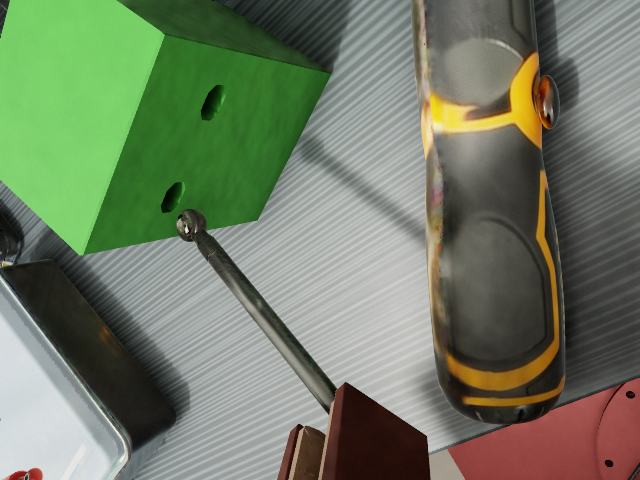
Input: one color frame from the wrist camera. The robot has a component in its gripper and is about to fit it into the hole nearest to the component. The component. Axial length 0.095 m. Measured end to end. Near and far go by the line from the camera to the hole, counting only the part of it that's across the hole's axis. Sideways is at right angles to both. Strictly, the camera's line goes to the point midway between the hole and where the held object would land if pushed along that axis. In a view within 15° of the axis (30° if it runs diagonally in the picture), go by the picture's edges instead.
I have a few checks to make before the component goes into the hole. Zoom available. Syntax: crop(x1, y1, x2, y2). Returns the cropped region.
crop(140, 140, 290, 290)
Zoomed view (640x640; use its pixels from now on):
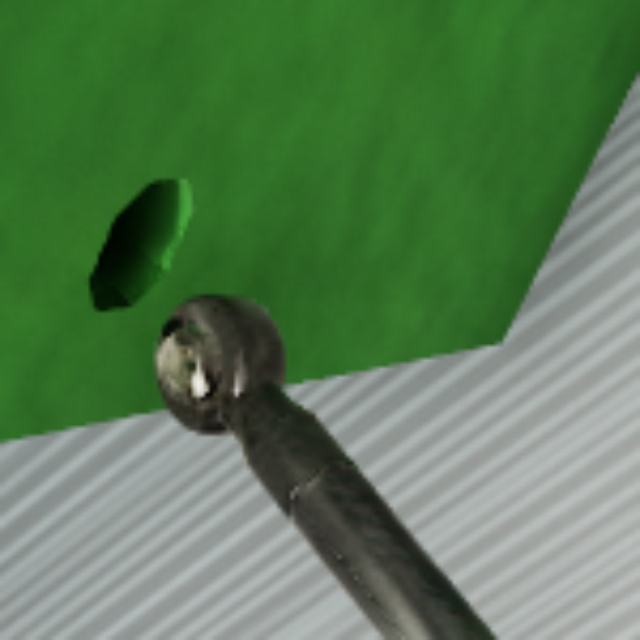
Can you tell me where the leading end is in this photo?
(182,318)
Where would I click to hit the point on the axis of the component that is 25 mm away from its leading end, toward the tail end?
(386,575)
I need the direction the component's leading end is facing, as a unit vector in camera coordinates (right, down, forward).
[-0.62, -0.67, 0.41]
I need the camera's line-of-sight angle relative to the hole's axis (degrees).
58°
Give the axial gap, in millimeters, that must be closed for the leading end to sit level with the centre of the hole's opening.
6.2 mm
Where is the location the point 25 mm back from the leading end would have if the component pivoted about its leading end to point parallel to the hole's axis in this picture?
(442,536)
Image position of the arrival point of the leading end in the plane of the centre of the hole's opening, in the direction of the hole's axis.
(121,267)
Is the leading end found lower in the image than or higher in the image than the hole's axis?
lower
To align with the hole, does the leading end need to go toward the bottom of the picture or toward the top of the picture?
up
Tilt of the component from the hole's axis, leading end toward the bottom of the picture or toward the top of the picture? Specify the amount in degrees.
up, 10°
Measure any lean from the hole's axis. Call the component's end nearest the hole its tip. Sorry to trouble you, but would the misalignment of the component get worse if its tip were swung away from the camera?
Yes
